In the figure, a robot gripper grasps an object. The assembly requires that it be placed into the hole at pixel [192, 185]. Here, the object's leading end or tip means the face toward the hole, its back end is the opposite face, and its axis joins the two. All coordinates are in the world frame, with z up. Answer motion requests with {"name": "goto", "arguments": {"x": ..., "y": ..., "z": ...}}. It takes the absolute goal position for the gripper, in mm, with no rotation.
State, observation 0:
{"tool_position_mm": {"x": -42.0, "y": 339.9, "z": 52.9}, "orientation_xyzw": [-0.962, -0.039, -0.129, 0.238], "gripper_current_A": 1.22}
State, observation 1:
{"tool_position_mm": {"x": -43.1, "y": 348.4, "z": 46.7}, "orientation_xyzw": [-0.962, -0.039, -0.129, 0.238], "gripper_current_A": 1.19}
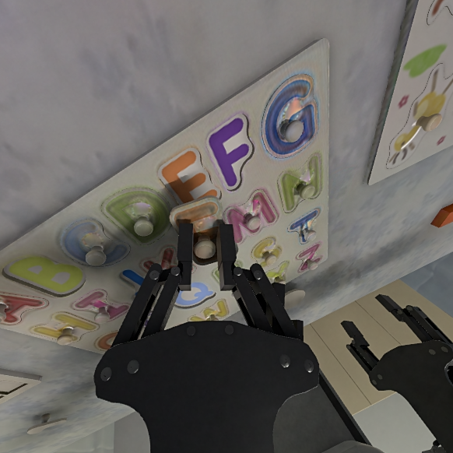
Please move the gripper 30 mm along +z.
{"name": "goto", "arguments": {"x": -43.1, "y": 348.4, "z": 76.7}}
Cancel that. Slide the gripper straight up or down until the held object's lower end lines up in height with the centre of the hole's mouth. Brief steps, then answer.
Now at {"x": -43.1, "y": 348.4, "z": 46.7}
Move by {"x": 0.0, "y": 0.0, "z": -35.6}
x: -43.1 + 0.0 = -43.1
y: 348.4 + 0.0 = 348.4
z: 46.7 - 35.6 = 11.1
Answer: {"name": "goto", "arguments": {"x": -43.1, "y": 348.4, "z": 11.1}}
